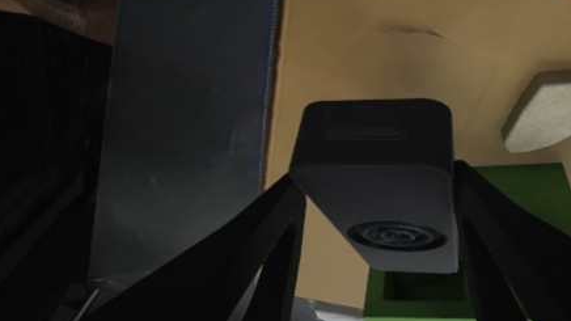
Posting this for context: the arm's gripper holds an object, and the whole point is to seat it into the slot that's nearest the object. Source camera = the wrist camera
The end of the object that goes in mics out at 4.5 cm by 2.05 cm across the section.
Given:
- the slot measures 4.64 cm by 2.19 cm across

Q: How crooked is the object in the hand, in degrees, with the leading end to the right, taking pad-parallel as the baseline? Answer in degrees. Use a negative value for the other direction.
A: 8
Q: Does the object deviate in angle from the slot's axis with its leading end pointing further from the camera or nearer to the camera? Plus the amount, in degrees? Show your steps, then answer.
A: If it were straight, the object would be seen about 27° from end-on
It's seen about 14° from end-on
Its back end leans 27 - 14 = 13° nearer to the camera, so its leading end points further from the camera
Final answer: 13° further
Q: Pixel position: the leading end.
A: (415, 251)
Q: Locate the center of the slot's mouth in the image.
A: (423, 280)
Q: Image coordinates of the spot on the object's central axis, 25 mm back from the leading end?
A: (410, 238)
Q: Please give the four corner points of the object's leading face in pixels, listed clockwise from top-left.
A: (382, 231), (451, 232), (451, 274), (379, 271)
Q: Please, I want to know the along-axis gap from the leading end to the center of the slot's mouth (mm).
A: 30.0
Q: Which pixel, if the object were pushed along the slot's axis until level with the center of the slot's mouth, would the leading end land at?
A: (422, 277)
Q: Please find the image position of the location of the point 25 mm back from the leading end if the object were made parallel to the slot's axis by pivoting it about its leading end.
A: (408, 226)
